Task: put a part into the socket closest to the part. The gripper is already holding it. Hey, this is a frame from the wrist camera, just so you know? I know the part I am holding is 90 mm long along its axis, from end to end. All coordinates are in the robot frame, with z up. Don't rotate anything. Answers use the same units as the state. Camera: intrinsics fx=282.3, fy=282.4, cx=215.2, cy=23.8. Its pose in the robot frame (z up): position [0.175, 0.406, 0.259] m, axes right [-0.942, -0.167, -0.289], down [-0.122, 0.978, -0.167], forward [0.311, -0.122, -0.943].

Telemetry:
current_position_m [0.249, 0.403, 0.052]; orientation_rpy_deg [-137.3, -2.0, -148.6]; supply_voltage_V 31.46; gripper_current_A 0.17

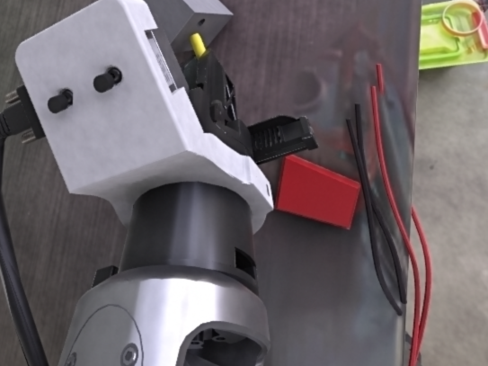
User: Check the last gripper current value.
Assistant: 0.17 A
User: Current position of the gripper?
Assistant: [0.249, 0.403, 0.052]
